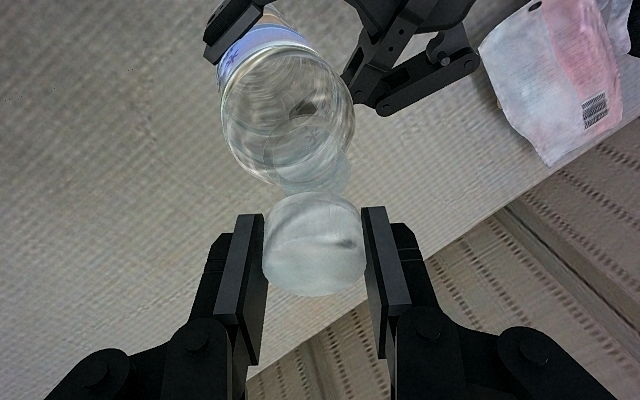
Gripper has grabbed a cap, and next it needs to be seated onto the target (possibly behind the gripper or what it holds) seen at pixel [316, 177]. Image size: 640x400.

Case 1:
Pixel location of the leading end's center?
(313, 226)
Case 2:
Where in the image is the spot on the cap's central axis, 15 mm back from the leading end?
(315, 266)
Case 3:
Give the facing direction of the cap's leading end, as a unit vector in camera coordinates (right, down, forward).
[-0.05, -0.72, 0.70]
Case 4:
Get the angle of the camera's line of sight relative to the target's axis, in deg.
36 deg
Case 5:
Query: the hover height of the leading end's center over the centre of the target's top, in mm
17.2 mm
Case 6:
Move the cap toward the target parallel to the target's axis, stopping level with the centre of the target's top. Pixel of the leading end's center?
(301, 195)
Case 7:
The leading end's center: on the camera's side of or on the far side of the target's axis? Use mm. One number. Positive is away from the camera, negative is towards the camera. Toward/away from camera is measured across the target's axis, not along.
4.4
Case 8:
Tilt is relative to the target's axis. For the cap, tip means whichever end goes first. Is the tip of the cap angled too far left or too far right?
Too far right
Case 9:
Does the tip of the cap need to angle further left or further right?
Further left
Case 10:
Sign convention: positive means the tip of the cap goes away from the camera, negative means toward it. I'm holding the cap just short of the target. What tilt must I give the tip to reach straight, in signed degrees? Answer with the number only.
5
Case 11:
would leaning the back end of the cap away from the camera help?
no
